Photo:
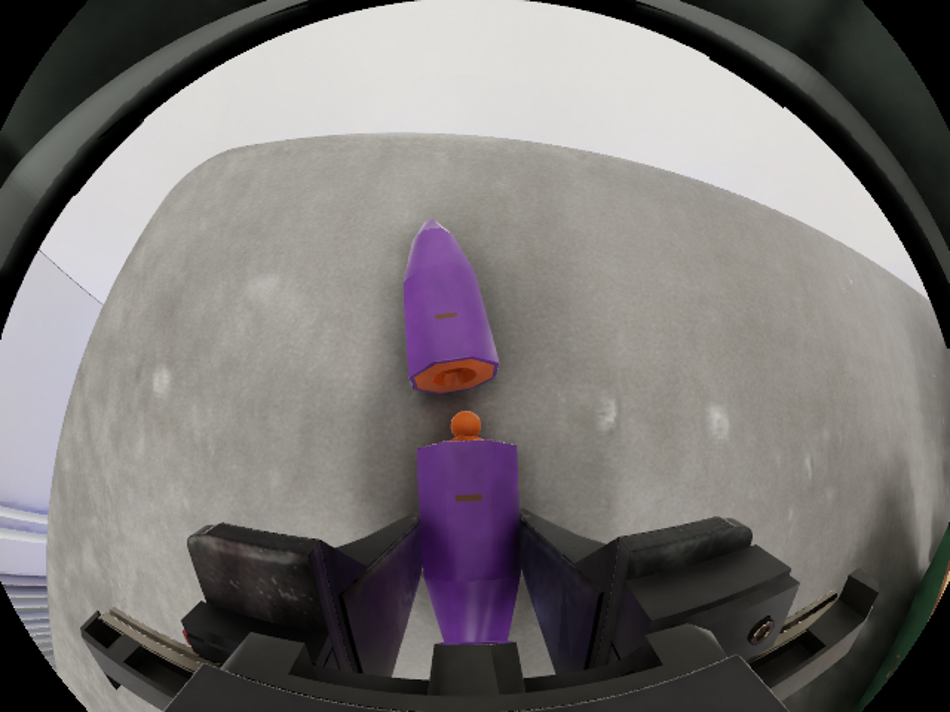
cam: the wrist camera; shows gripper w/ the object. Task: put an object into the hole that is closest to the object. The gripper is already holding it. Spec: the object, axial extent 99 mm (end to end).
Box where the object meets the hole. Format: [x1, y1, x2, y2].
[340, 350, 540, 550]
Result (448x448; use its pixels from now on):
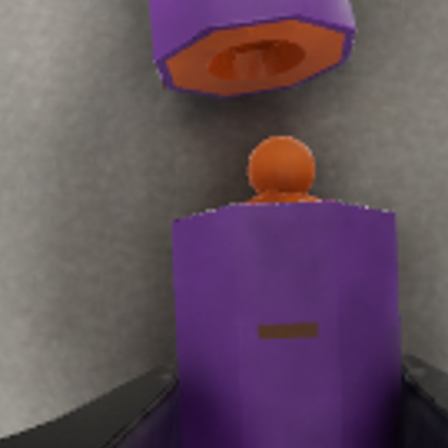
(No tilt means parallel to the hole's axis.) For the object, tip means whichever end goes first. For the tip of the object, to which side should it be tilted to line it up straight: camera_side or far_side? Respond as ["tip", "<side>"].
["tip", "camera_side"]
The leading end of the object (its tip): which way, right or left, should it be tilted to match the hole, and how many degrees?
Left, 7°
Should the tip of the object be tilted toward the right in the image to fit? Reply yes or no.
no
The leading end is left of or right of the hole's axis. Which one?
right
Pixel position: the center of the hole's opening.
(256, 60)
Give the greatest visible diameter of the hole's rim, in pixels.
96
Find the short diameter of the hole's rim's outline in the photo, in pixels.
34
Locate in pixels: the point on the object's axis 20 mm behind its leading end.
(285, 257)
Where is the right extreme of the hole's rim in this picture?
(304, 52)
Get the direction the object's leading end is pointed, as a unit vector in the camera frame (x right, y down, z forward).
[-0.05, -0.89, 0.45]
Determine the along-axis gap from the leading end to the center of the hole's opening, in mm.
15
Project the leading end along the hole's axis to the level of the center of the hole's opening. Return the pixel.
(266, 56)
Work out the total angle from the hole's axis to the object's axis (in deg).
8
